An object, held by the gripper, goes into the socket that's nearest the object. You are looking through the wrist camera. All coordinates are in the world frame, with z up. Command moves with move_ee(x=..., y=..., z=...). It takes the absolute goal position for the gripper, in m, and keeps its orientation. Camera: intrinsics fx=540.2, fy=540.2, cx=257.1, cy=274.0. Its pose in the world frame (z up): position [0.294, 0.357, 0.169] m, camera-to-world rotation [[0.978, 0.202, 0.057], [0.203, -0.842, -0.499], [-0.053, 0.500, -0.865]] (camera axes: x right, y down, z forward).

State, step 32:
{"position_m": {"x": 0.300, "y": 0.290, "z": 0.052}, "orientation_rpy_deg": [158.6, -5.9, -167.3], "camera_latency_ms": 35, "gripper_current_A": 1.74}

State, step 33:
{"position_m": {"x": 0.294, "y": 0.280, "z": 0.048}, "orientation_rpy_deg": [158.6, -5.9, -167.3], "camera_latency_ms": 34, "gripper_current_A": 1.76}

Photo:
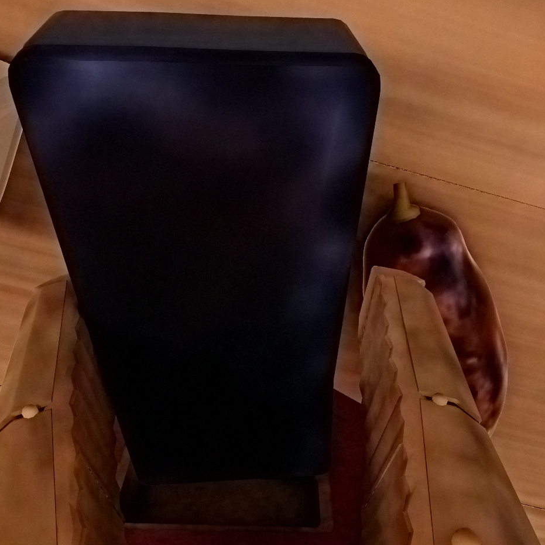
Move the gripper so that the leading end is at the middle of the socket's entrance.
move_ee(x=0.292, y=0.270, z=0.055)
